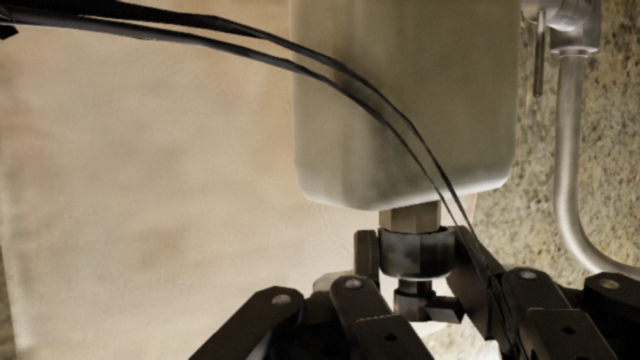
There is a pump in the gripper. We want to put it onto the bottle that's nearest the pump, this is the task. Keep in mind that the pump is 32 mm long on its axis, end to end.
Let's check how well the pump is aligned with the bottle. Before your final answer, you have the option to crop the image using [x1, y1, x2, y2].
[330, 200, 490, 360]
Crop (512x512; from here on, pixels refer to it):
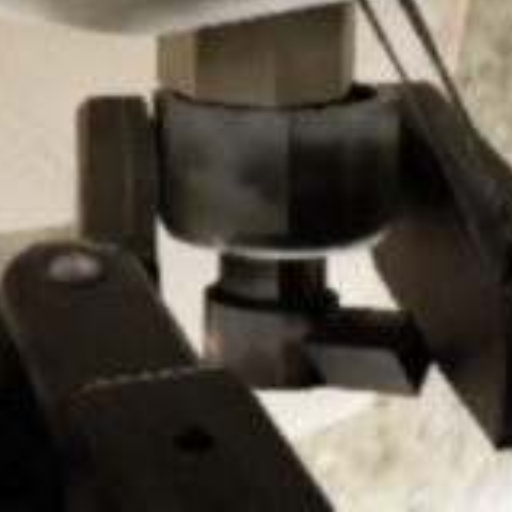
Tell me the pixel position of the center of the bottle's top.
(255, 81)
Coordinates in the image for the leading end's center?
(273, 87)
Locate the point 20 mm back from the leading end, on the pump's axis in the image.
(271, 274)
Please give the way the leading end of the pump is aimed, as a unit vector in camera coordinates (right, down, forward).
[0.00, -1.00, -0.08]
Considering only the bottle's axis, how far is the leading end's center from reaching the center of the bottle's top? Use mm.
2.1 mm
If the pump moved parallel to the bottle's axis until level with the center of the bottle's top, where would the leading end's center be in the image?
(274, 68)
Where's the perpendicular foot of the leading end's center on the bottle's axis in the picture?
(254, 100)
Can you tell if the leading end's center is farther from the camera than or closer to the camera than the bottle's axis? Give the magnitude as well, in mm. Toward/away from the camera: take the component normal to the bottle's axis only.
5.5 mm farther
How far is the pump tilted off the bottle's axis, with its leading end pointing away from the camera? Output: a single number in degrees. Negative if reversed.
5
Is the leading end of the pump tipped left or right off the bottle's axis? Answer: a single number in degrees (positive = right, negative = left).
0
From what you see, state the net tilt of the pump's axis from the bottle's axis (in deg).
5
